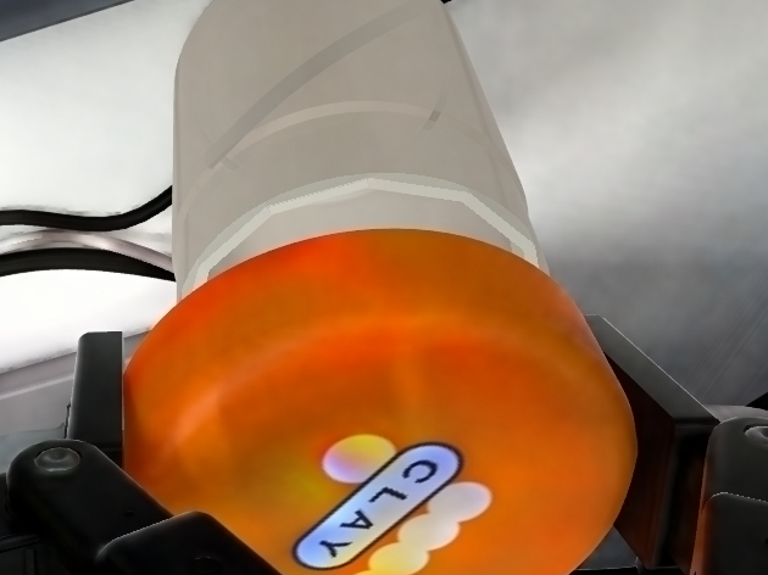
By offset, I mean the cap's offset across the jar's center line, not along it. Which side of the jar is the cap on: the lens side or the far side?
the lens side
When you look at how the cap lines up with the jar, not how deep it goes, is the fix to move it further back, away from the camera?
Yes
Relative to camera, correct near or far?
Far
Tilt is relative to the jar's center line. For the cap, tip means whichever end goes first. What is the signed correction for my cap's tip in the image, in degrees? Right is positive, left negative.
4°
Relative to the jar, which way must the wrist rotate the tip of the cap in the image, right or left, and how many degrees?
Right, 4 degrees
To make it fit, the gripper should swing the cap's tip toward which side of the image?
Right
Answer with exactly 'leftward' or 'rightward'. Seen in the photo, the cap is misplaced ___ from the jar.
leftward
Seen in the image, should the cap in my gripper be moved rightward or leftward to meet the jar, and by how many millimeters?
Rightward, 4 mm
